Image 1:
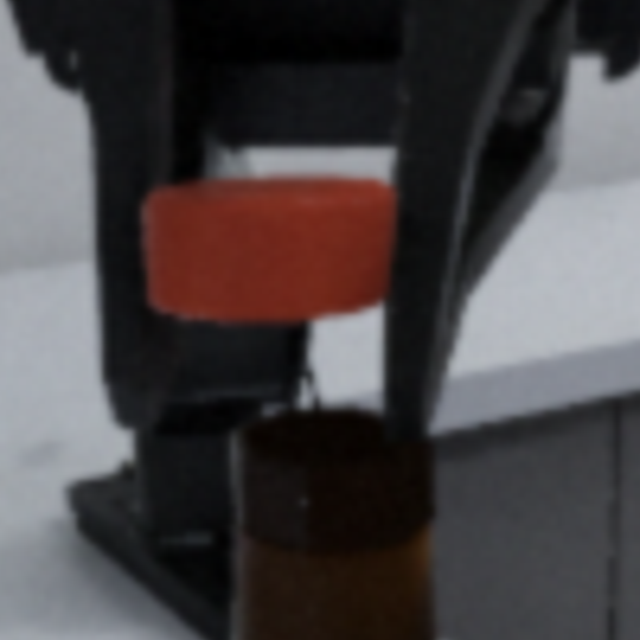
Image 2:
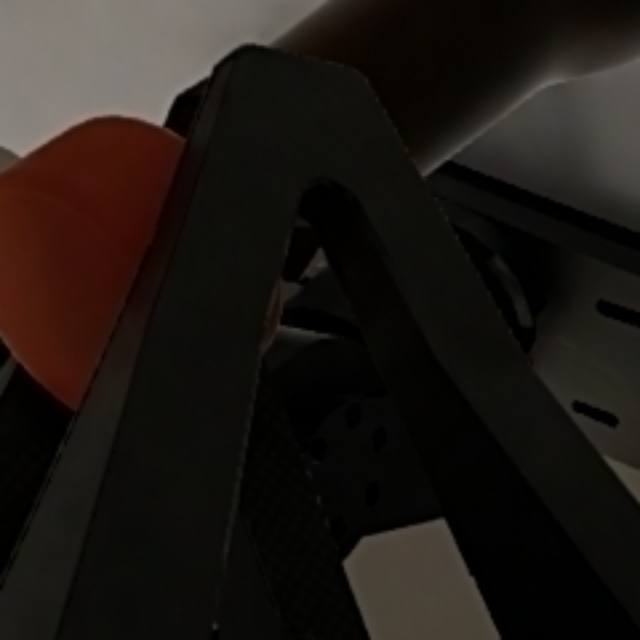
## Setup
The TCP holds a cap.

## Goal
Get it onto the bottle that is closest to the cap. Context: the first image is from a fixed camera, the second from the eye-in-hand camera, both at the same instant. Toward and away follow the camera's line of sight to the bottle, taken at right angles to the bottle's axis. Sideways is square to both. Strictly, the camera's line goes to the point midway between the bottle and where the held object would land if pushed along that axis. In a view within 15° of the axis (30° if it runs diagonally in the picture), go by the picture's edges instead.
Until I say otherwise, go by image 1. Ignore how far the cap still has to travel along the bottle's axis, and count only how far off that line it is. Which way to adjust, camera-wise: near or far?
Near.
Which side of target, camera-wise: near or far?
Far.
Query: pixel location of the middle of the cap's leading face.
[269, 300]
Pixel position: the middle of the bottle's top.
[328, 434]
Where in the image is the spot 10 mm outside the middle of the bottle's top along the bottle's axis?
[326, 357]
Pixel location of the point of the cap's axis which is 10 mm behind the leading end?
[267, 220]
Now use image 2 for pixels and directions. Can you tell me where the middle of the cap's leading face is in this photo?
[166, 241]
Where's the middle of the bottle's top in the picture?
[236, 189]
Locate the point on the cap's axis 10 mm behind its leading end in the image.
[98, 292]
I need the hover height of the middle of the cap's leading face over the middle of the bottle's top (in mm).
17
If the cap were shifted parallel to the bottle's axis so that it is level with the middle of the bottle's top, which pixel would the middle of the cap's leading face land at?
[270, 167]
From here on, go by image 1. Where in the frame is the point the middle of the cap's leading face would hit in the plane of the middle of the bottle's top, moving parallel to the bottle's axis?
[275, 432]
